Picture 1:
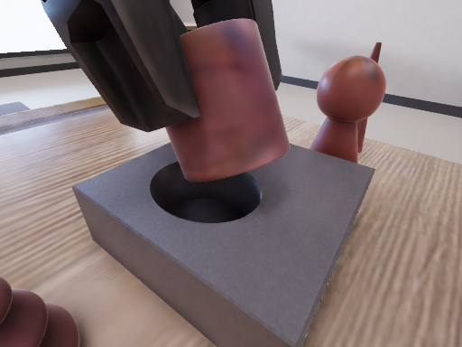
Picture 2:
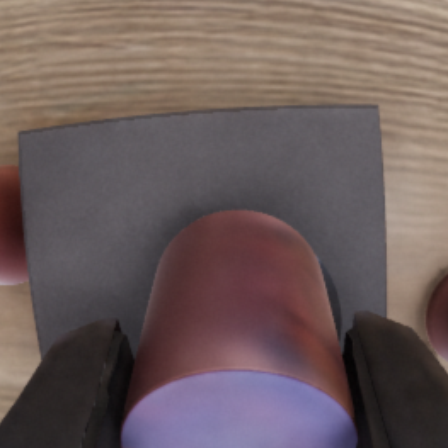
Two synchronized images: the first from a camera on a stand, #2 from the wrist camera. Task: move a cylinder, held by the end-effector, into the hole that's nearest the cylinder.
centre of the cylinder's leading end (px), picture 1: (235, 163)
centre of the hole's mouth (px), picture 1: (205, 185)
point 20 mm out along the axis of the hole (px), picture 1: (203, 139)
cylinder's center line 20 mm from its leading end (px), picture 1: (218, 109)
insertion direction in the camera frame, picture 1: [-0.03, 0.84, 0.54]
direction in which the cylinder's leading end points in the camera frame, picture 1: [0.30, 0.92, 0.25]
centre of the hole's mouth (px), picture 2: (261, 327)
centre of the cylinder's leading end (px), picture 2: (239, 295)
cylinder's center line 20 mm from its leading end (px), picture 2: (238, 364)
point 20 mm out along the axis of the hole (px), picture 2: (267, 354)
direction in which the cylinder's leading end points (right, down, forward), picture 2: [0.00, -0.54, 0.84]
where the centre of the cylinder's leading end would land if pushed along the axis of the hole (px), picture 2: (238, 285)
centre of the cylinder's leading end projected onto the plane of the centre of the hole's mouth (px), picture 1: (234, 189)
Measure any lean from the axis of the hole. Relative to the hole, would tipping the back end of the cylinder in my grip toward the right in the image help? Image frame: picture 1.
Yes
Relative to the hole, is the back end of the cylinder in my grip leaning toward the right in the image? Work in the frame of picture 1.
No
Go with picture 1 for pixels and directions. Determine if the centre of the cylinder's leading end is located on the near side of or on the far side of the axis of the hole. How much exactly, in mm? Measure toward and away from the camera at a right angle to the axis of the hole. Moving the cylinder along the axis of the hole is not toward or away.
near side, 2.8 mm
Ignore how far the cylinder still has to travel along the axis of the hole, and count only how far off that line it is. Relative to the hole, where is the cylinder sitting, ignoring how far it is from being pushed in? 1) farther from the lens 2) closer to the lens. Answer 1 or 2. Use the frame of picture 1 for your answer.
2
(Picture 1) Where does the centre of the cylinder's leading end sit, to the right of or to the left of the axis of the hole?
right
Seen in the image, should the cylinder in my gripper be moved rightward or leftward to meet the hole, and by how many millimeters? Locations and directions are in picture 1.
Leftward, 11.5 mm
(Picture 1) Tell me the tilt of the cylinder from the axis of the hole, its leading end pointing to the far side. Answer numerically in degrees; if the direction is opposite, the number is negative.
-19
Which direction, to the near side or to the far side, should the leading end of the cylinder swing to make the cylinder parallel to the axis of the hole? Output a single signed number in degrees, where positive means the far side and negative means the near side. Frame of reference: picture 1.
19
